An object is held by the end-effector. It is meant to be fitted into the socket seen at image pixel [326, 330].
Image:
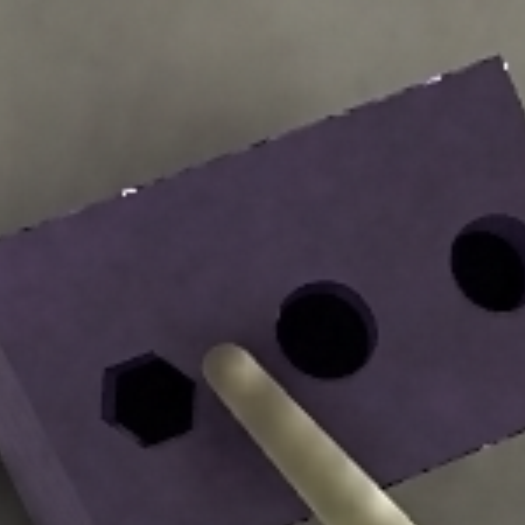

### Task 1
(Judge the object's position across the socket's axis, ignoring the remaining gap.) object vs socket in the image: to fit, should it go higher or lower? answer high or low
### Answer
high
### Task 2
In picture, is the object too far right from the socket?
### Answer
No
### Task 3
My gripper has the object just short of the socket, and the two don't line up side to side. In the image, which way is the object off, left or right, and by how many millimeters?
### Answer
Left, 11.0 mm
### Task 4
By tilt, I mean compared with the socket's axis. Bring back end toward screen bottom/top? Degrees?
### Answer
Toward screen top, 14°
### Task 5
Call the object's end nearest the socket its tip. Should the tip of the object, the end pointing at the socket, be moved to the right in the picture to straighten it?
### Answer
Yes
